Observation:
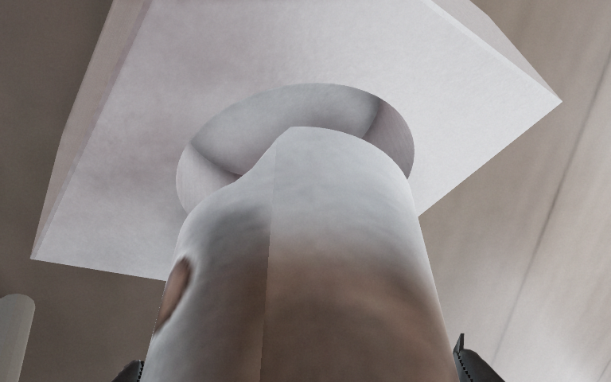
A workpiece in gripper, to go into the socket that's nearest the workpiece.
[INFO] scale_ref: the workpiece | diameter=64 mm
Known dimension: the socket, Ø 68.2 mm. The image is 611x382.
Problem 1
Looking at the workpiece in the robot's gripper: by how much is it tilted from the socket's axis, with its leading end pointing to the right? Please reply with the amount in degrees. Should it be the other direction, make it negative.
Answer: 9

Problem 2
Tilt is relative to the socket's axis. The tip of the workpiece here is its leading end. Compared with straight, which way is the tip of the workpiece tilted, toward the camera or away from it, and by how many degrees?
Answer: Away from the camera, 8°

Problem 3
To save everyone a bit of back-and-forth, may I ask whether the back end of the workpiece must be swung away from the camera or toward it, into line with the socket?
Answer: Away

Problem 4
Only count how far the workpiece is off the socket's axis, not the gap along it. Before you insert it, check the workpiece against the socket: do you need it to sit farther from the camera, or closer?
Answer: Closer

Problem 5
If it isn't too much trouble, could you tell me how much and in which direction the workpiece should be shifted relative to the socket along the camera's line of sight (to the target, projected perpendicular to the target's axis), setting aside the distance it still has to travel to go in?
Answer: 7.2 mm toward the camera
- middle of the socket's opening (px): (299, 181)
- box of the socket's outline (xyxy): [176, 82, 414, 248]
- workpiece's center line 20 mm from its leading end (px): (300, 274)
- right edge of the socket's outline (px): (414, 156)
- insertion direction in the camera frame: [-0.18, -0.75, 0.63]
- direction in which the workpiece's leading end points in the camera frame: [0.00, -0.69, 0.72]
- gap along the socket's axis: 7.2 mm
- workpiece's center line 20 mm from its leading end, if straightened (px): (314, 277)
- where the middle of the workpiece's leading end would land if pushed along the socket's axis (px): (297, 198)
